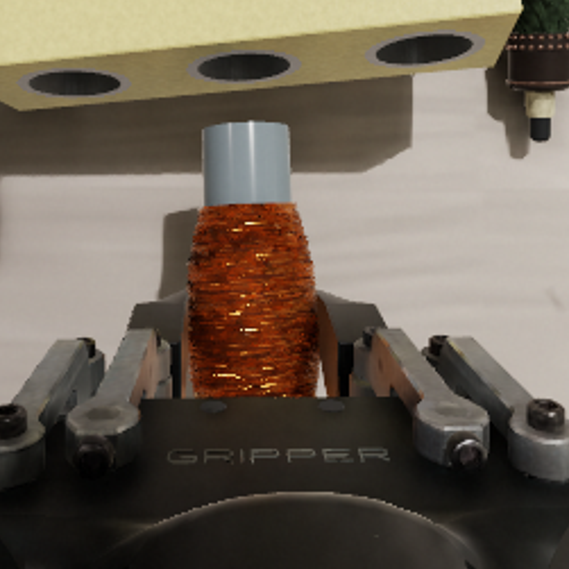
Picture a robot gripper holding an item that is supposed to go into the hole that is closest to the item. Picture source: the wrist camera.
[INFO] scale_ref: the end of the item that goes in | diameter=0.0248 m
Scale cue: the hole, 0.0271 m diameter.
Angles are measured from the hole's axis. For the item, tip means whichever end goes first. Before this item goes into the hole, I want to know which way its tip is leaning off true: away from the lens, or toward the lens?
Toward the lens
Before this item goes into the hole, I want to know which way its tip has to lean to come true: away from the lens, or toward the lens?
Away from the lens
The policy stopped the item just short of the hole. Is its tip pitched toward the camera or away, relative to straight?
Its tip is pitched toward the camera.
